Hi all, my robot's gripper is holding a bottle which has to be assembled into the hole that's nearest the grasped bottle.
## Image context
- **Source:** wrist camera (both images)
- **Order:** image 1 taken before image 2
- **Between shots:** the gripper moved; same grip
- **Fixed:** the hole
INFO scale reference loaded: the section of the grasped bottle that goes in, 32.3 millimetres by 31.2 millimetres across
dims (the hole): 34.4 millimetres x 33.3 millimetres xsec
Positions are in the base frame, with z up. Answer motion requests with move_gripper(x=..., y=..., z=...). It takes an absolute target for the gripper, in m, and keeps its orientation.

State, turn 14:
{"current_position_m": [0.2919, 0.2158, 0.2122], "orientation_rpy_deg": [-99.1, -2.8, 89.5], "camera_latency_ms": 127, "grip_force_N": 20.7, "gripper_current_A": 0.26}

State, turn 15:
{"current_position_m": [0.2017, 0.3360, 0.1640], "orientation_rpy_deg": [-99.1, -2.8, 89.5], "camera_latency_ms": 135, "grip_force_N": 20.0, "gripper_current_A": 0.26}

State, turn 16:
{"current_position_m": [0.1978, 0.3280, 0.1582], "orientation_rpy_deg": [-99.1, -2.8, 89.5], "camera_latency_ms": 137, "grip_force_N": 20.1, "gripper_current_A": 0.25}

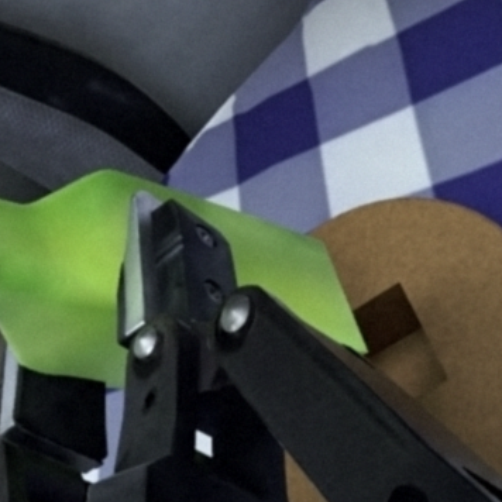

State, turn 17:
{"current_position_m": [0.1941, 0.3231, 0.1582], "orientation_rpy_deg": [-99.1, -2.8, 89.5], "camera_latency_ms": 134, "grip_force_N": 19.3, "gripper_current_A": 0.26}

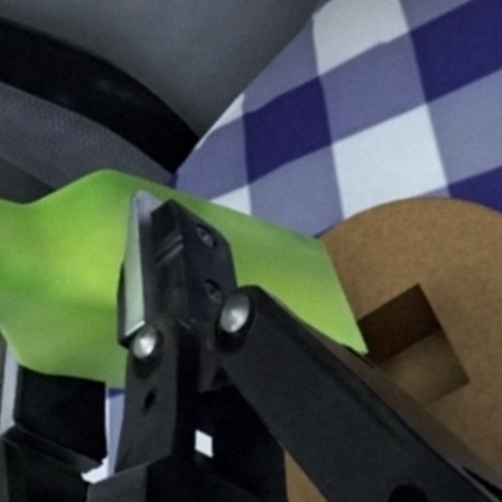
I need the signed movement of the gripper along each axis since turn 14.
[-0.0978, 0.1073, -0.0540]

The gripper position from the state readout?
[0.1941, 0.3231, 0.1582]

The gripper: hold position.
move_gripper(x=0.1941, y=0.3231, z=0.1582)
